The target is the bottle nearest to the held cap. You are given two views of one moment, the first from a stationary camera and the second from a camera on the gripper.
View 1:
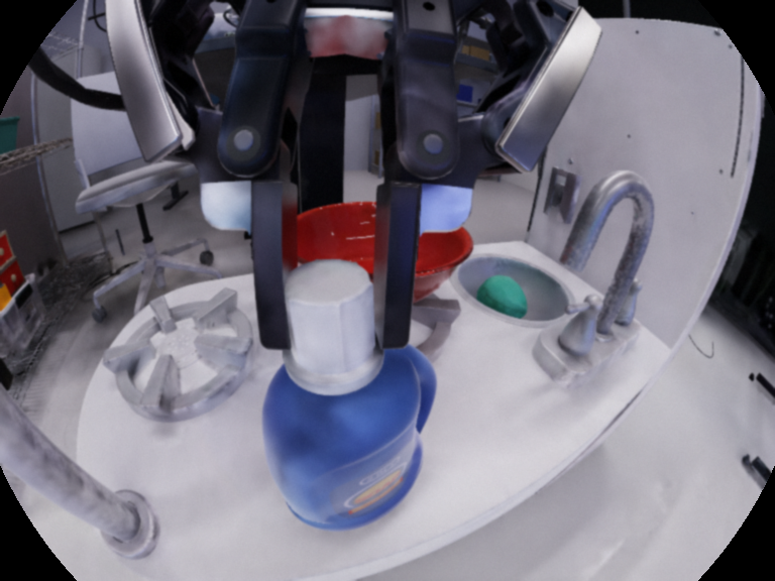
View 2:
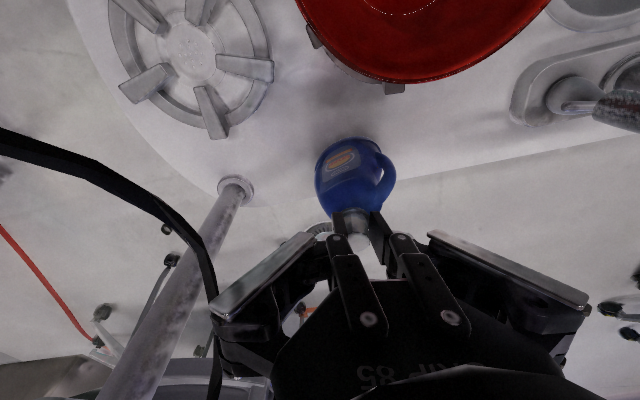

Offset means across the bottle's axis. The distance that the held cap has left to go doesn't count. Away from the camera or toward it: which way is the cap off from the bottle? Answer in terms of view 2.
away
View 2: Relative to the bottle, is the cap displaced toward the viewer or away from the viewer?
Away from the viewer
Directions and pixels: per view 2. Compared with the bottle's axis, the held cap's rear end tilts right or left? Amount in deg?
1° left
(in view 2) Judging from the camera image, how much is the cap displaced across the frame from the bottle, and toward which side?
1.8 mm toward the left
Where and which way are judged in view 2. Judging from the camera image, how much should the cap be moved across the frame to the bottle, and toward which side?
1.8 mm toward the right
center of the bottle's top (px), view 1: [340, 362]
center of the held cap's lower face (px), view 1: [334, 356]
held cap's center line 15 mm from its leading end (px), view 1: [328, 311]
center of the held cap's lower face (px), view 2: [352, 220]
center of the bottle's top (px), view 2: [354, 214]
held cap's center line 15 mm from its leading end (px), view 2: [354, 233]
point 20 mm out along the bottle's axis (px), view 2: [357, 232]
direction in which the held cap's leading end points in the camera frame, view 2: [0.04, -0.58, 0.82]
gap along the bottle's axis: 4.4 mm
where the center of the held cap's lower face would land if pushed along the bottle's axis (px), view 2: [352, 216]
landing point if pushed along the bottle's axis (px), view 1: [335, 367]
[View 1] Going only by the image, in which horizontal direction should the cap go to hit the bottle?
Rightward
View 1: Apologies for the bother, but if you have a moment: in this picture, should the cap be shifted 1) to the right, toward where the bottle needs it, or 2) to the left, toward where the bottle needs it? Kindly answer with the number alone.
1
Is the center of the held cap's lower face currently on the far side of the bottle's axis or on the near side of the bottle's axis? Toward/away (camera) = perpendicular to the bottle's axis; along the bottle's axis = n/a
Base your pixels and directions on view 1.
near side
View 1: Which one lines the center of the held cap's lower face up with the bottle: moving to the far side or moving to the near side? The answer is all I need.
far side
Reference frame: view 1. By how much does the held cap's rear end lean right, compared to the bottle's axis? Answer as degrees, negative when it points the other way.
-1
